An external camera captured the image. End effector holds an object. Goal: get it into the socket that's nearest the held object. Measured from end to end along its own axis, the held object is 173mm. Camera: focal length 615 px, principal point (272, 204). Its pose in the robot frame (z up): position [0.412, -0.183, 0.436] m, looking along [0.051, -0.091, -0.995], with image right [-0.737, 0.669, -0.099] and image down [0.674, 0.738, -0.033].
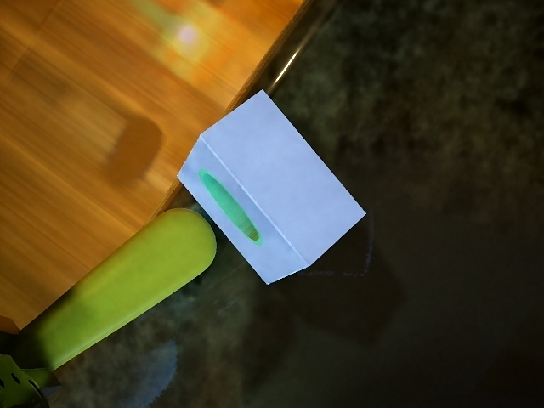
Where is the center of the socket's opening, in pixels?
(230, 207)

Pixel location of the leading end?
(208, 223)

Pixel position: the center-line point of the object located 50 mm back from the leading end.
(78, 318)

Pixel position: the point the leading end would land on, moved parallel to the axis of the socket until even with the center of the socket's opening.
(232, 204)

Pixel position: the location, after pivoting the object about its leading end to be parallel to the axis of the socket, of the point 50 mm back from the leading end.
(83, 324)

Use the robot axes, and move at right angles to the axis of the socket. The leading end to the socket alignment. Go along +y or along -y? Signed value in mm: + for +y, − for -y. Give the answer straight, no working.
0

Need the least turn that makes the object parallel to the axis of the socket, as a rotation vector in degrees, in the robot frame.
[-1, 0, 2]

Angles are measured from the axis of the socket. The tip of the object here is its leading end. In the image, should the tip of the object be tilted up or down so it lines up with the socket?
up

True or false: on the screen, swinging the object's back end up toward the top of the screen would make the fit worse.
True

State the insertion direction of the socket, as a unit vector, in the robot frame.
[-0.90, 0.00, -0.44]

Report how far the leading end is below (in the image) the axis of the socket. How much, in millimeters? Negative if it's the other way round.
-1

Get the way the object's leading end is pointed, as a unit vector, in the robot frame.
[-0.89, 0.04, -0.45]

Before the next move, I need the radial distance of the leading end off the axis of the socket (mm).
3 mm
